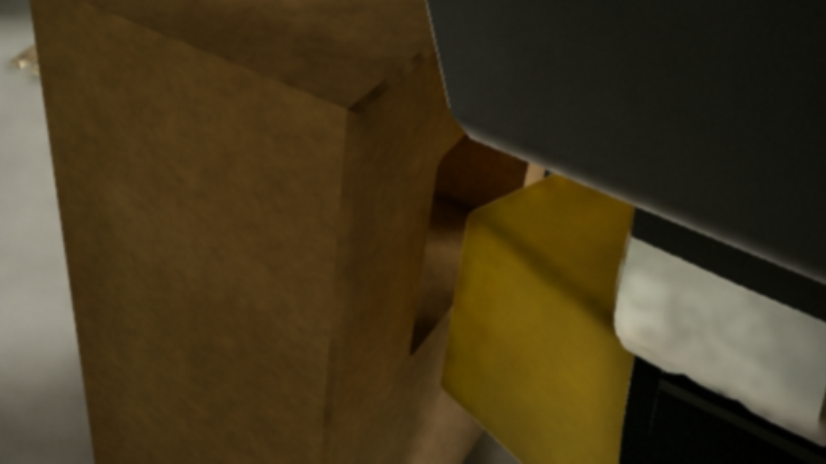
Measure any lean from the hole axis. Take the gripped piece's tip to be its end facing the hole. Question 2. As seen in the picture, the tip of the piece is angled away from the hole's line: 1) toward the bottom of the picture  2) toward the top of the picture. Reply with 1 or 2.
2
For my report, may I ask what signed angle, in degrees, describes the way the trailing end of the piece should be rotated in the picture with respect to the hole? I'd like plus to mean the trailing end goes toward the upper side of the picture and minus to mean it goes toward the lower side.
+12°
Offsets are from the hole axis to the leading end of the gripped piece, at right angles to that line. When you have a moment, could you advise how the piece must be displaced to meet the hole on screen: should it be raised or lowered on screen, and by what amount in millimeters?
Raised, 4.1 mm
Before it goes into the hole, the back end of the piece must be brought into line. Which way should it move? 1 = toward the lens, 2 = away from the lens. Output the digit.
2
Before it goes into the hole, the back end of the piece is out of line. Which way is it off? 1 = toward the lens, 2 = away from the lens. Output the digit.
1
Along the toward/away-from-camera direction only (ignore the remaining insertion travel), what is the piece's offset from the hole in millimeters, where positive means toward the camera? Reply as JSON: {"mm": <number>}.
{"mm": 1.9}
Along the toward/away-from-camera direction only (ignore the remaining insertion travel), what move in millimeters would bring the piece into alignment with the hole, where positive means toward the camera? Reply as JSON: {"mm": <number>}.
{"mm": -1.9}
